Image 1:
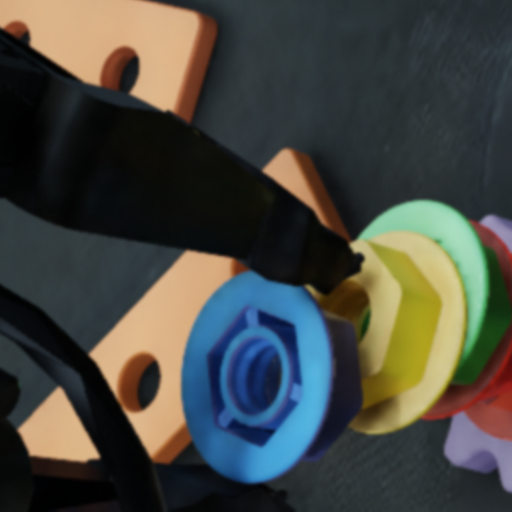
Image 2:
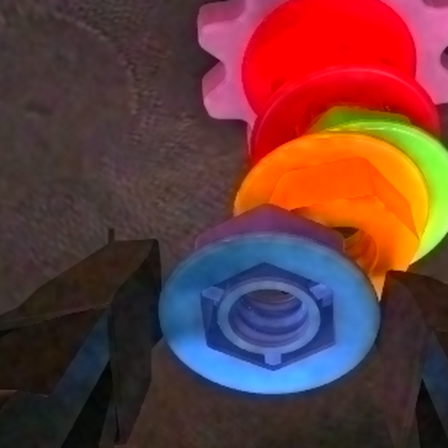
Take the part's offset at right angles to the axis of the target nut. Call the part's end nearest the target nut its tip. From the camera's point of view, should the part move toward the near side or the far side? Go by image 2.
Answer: Toward the far side.
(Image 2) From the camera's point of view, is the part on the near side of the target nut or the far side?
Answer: The near side.
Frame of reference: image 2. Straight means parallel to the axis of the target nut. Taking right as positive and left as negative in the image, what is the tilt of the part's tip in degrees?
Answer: 7°
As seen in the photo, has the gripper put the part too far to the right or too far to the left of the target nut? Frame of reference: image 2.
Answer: It has put it too far to the left.
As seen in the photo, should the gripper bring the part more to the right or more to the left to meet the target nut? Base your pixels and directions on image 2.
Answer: It should bring it more to the right.
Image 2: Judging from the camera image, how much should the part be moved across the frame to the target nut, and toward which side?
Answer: 11 mm toward the right
